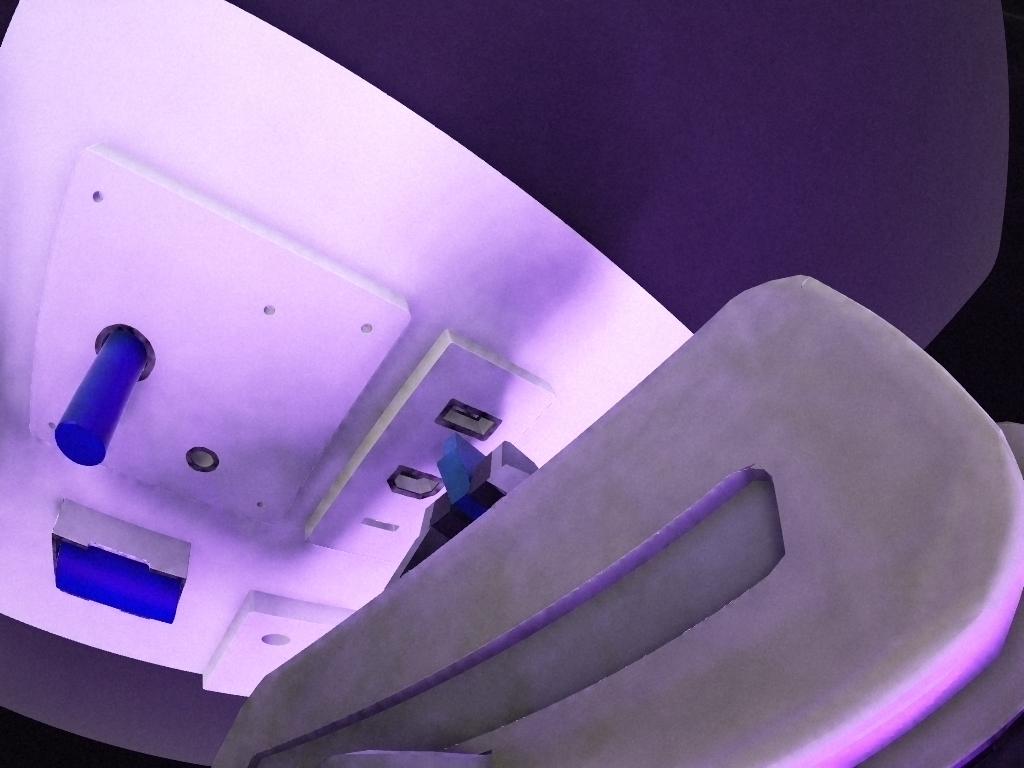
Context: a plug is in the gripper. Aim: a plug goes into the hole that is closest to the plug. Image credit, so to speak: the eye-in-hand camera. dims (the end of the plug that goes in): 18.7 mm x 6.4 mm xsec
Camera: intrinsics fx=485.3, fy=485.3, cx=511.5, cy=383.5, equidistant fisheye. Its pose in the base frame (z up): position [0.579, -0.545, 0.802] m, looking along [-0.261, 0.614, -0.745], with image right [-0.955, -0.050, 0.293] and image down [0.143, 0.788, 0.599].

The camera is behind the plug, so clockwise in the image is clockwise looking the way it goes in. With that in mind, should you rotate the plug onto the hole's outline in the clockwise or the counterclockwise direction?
Rotate it in the counterclockwise direction.
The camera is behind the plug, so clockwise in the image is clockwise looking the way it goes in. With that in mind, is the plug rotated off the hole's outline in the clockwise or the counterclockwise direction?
It's rotated off in the clockwise direction.
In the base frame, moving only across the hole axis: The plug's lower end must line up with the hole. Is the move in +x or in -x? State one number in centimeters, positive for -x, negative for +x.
0.34
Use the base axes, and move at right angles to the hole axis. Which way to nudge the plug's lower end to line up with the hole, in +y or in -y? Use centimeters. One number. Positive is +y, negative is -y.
-0.30
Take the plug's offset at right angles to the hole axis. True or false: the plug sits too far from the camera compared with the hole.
True
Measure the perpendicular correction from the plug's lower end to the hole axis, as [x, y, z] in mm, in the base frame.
[-3.4, -3.0, 0.0]
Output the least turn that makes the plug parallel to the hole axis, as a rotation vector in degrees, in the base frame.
[-9, -10, 0]
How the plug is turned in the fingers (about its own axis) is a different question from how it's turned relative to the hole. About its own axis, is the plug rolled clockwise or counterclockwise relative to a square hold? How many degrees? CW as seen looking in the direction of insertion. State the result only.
clockwise, 3.4 degrees
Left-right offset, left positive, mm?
4.0 mm
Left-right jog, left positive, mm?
-4.0 mm
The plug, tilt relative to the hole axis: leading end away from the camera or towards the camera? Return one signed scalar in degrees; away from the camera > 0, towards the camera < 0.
11.1
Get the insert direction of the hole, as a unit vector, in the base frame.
[0.00, 0.00, -1.00]
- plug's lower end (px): (468, 452)
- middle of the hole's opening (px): (469, 421)
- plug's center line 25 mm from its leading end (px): (472, 501)
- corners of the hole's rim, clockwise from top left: (453, 405), (495, 422), (483, 436), (441, 419)
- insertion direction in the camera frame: [-0.29, -0.60, 0.75]
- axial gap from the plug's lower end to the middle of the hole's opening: 1.24 cm
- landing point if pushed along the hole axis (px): (460, 428)
